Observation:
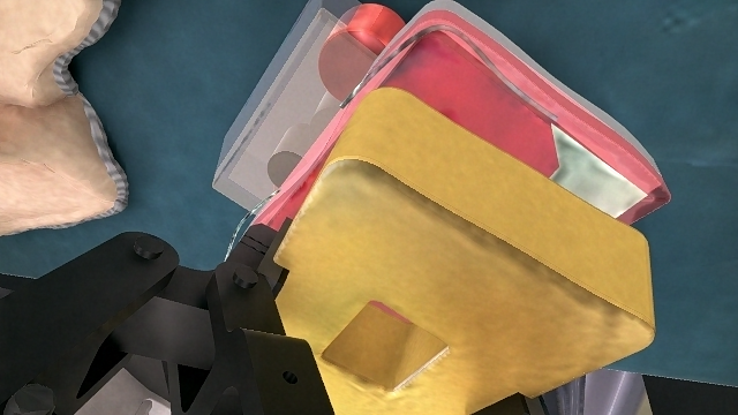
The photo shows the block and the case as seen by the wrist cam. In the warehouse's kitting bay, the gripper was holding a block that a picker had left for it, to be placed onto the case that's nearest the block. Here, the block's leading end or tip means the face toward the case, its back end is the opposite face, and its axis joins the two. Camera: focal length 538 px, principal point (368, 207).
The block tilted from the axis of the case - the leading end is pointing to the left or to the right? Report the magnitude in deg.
Right, 5 degrees
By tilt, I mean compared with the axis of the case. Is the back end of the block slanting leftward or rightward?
It slants leftward.
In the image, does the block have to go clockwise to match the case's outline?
Yes.
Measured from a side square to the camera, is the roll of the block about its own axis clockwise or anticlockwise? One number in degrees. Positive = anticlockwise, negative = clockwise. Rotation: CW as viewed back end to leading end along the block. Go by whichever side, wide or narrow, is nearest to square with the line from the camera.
-17
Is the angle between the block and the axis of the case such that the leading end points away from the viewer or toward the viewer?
Toward
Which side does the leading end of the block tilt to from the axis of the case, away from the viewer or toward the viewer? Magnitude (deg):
Toward, 12 degrees
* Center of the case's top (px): (408, 246)
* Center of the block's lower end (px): (403, 280)
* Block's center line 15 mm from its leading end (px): (389, 323)
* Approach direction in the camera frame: [0.19, -0.56, 0.81]
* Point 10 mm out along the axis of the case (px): (403, 267)
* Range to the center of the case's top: 16.8 cm
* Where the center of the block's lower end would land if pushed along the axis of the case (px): (410, 245)
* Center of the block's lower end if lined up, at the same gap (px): (400, 281)
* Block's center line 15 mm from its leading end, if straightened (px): (395, 318)
